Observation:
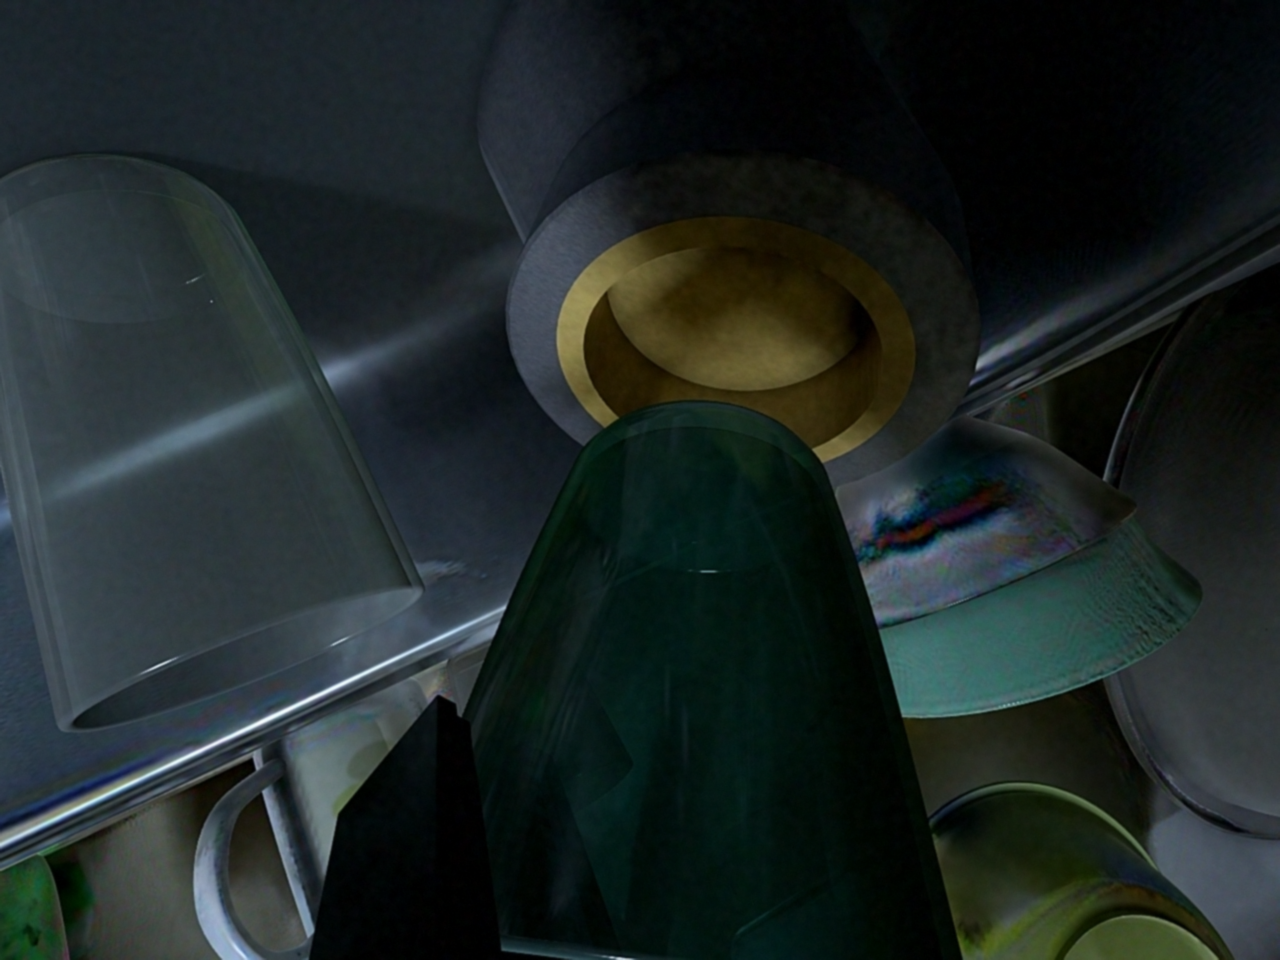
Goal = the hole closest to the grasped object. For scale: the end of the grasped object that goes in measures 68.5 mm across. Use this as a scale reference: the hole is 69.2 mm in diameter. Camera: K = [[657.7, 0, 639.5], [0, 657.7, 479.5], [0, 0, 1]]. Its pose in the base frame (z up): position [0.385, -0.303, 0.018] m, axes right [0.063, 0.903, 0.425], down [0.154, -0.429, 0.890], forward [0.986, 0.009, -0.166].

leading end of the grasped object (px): (698, 481)
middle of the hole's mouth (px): (726, 373)
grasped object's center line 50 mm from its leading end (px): (684, 683)
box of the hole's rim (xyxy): [584, 246, 883, 461]
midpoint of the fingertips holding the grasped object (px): (450, 788)
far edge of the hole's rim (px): (713, 459)
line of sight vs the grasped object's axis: 52 degrees
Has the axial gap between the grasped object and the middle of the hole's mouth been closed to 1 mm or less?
no
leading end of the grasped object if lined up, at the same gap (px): (717, 439)
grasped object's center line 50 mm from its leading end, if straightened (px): (666, 686)
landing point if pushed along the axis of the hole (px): (708, 417)
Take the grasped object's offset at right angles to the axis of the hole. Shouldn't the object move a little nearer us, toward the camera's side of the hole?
Yes
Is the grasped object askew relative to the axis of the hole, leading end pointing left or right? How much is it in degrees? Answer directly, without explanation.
left, 4 degrees
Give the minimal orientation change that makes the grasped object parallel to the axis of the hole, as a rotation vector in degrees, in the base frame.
[3, 2, 4]
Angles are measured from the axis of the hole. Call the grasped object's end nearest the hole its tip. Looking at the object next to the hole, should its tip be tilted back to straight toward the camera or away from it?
Its tip should be tilted back toward the camera.
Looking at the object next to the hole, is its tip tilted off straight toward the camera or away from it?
Its tip is tilted off away from the camera.
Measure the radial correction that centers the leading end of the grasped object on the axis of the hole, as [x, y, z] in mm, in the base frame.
[-15.5, 6.3, -4.6]
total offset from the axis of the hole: 17.4 mm
